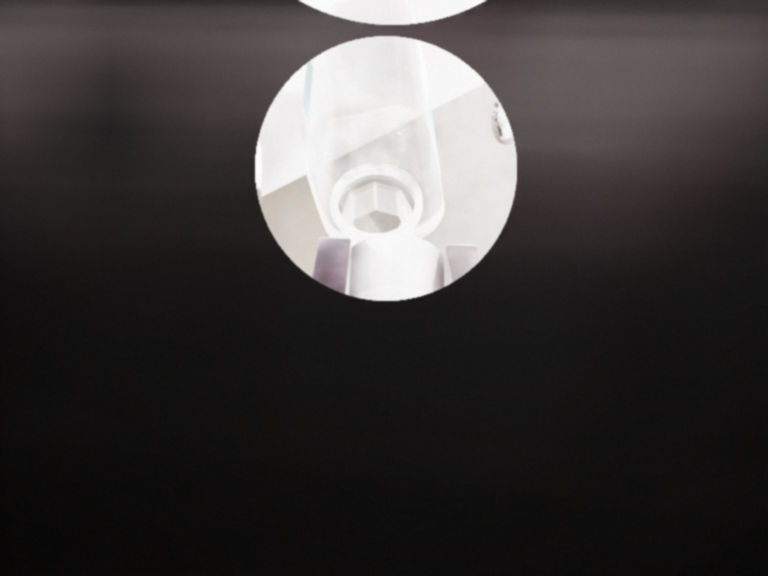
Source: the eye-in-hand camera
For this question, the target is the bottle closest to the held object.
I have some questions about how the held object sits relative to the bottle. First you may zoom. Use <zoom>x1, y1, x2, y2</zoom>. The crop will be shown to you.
<zoom>280, 130, 510, 360</zoom>
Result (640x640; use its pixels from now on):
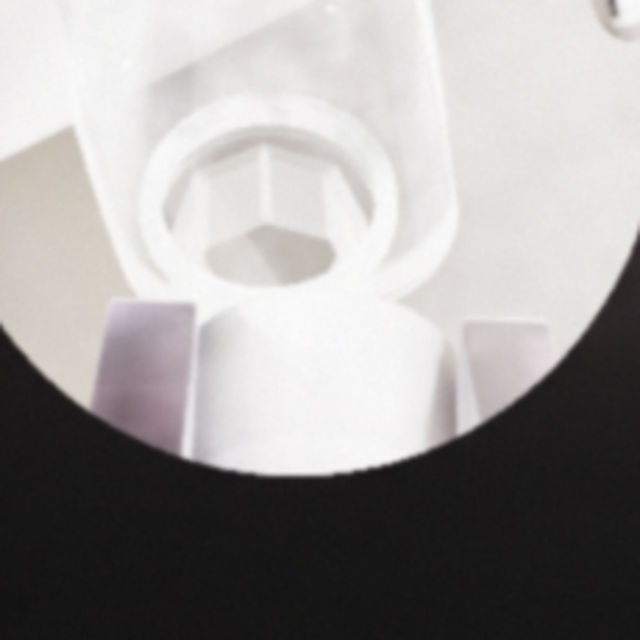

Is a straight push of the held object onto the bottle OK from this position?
No. Swing the held object's rear end 3° right and 16° towards the camera, pivoting on its leading end. Shift the held object 4 mm left and 6 mm away from the camera. Then push it straight on.

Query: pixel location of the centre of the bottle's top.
[271, 294]

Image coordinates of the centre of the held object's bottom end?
[318, 374]

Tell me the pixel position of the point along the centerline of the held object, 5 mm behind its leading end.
[317, 424]

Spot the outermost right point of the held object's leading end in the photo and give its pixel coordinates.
[460, 373]

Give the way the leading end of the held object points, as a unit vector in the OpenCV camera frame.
[0.01, -0.82, 0.57]

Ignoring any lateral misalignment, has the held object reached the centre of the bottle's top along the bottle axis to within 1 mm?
No

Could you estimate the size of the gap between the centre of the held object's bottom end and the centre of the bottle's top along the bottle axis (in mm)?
20

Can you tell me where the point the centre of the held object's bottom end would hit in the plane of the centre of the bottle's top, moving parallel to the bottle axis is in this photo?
[310, 237]

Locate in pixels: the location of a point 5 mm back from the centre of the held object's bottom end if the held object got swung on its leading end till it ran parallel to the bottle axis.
[320, 413]
